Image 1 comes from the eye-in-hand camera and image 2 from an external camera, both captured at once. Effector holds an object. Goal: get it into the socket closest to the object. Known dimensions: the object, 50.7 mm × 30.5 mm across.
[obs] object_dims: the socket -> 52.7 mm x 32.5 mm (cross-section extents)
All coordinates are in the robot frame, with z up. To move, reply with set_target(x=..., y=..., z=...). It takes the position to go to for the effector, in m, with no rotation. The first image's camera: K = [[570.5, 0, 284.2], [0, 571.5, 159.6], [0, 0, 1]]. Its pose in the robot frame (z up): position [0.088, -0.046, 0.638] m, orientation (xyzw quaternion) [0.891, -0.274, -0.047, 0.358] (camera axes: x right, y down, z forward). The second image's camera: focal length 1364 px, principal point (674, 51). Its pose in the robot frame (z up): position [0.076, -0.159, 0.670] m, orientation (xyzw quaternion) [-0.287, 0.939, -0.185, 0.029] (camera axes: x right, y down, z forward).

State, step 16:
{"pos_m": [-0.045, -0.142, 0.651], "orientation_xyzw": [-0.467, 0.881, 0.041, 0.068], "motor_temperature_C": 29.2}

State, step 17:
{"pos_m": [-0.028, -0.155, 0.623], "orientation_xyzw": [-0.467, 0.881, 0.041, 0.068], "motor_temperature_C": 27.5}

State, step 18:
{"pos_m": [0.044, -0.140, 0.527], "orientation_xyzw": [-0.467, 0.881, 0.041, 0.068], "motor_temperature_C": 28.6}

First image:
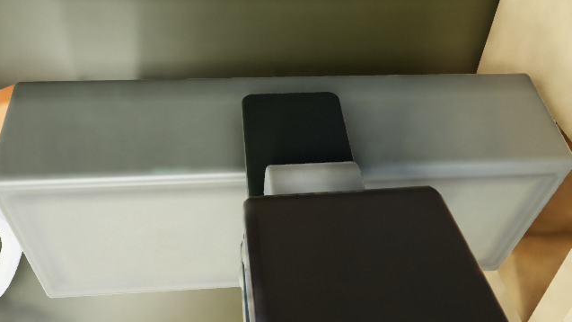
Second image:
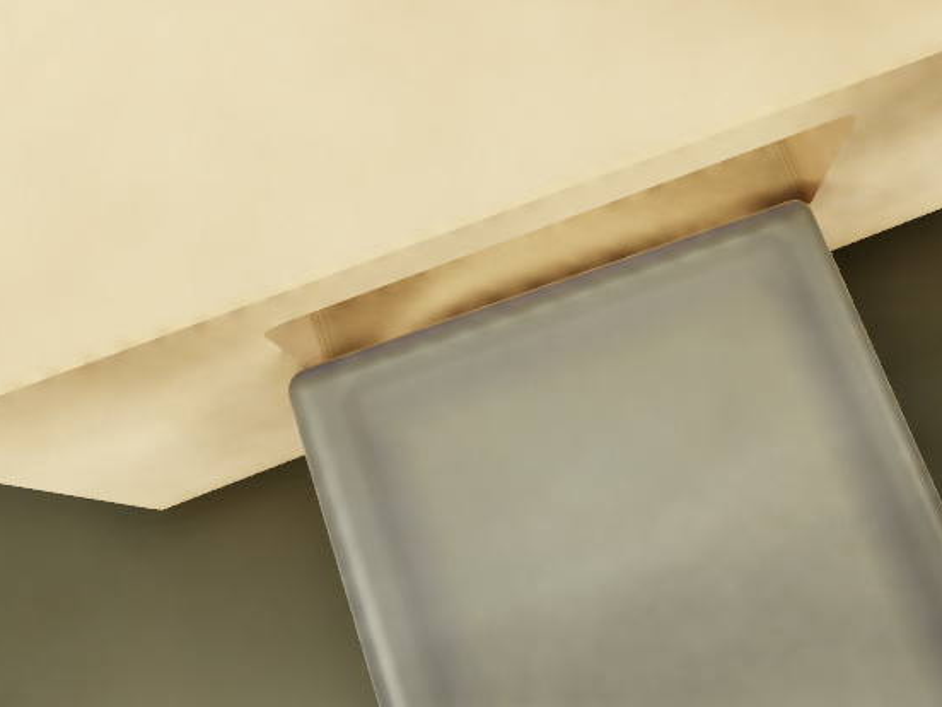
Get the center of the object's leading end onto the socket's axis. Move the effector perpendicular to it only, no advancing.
set_target(x=0.042, y=-0.143, z=0.538)
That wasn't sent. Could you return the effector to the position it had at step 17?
set_target(x=-0.028, y=-0.155, z=0.623)
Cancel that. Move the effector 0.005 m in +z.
set_target(x=0.044, y=-0.140, z=0.532)
